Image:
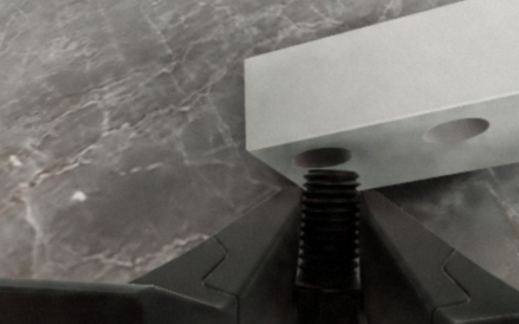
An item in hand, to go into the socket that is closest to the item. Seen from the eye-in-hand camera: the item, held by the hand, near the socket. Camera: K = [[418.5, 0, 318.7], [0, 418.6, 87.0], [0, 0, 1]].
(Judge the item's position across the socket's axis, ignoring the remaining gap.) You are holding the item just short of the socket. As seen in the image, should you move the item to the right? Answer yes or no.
No

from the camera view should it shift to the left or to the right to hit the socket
to the left

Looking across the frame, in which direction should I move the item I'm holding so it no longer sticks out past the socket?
To the left.

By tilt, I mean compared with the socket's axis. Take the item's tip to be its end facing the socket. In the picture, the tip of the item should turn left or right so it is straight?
left

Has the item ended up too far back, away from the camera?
No

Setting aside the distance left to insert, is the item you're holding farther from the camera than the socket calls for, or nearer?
Nearer

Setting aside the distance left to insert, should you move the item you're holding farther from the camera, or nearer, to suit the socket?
Farther

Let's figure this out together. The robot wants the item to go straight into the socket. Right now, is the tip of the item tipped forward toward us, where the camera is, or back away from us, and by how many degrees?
Forward toward us, 13 degrees.

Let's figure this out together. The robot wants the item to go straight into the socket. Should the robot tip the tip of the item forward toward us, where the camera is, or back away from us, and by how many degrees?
Back away from us, 13 degrees.
